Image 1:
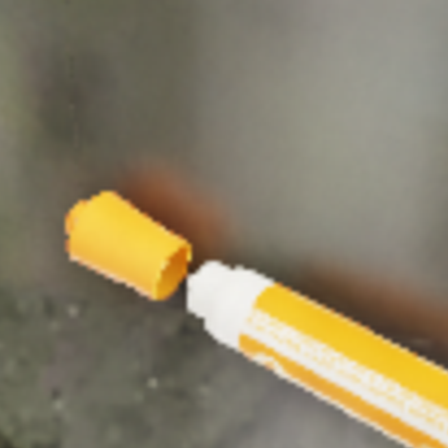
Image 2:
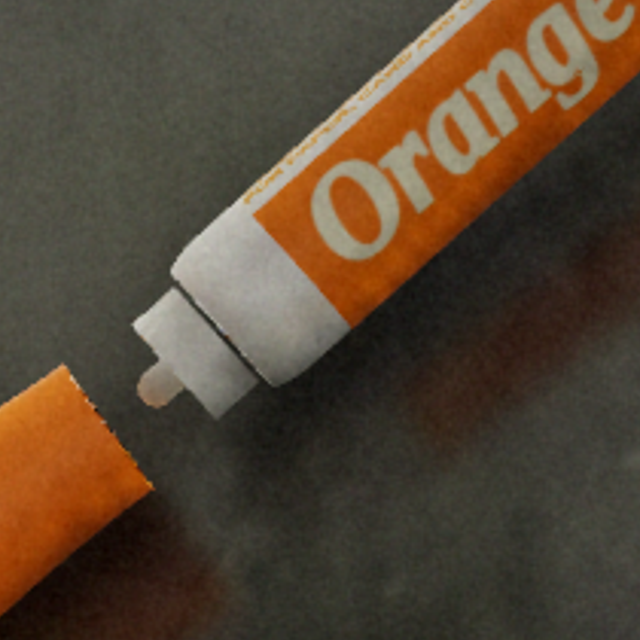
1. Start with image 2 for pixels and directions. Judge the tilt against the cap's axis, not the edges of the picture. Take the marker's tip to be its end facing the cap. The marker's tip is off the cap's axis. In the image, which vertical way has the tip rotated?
Down
